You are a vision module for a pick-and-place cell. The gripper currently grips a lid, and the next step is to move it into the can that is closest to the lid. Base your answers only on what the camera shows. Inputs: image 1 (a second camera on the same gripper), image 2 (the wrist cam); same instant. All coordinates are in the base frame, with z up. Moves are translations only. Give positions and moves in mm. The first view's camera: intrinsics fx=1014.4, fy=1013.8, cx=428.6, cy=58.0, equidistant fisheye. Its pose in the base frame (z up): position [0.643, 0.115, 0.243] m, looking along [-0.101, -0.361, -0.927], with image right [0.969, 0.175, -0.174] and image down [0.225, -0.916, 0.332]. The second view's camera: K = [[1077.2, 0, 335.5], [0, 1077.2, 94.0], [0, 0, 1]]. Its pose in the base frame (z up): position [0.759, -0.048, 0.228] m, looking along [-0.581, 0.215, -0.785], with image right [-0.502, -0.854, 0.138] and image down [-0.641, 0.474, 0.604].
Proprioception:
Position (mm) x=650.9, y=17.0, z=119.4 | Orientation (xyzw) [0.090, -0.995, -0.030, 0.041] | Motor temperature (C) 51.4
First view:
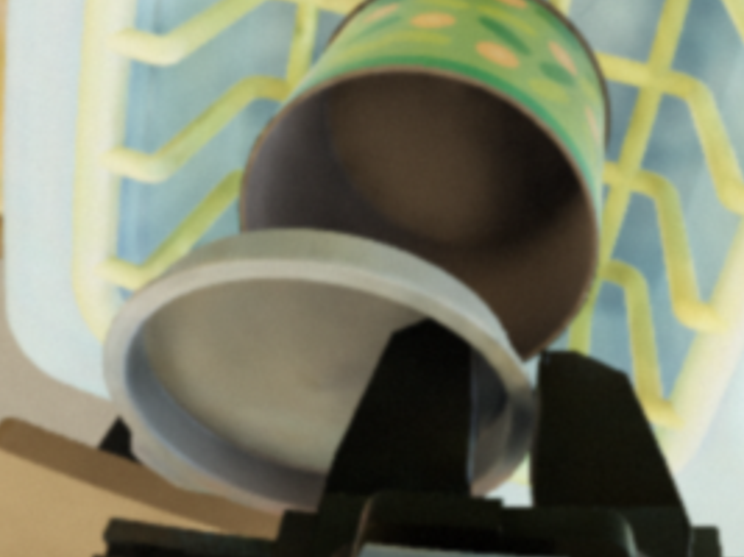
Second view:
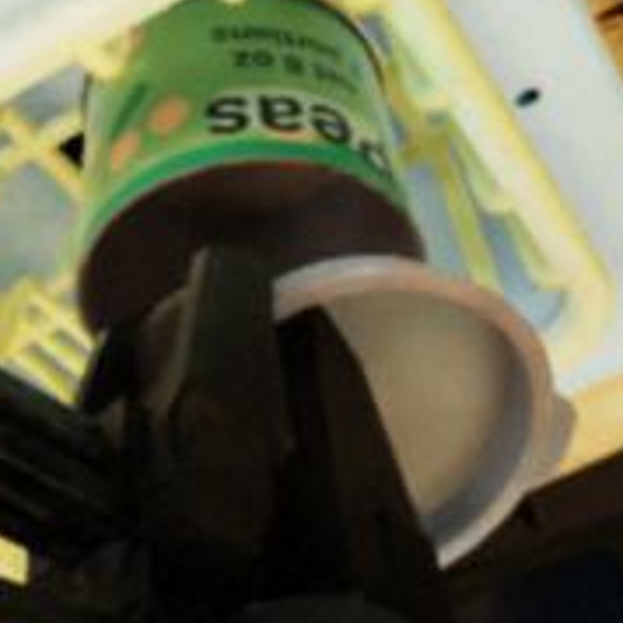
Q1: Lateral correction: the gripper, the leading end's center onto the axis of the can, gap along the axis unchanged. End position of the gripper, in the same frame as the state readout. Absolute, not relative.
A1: x=658.3, y=27.3, z=119.4
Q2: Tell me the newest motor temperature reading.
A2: 51.4 C
